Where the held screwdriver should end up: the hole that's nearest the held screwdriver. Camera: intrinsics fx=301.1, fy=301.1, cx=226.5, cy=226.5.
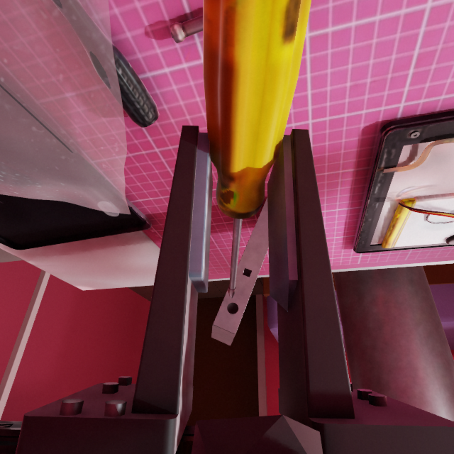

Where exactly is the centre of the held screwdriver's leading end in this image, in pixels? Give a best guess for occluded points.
(231, 296)
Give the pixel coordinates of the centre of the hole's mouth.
(232, 308)
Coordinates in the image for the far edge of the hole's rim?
(234, 302)
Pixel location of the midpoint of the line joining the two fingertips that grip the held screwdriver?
(241, 161)
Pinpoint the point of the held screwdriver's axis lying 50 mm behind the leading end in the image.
(233, 260)
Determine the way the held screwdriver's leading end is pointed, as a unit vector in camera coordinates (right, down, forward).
[-0.01, 0.54, 0.84]
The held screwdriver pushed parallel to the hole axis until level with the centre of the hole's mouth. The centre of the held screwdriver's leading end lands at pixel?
(229, 304)
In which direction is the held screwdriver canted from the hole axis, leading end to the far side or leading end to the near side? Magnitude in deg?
Near side, 1 deg
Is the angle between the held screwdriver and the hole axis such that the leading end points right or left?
Right
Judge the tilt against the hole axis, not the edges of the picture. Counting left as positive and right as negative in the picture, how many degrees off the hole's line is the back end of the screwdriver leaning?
3°
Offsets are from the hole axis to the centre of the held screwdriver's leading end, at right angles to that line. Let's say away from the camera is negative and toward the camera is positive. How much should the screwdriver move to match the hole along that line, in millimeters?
+2.0 mm
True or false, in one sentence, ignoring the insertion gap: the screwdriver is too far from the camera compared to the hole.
True, it is too far from the camera.
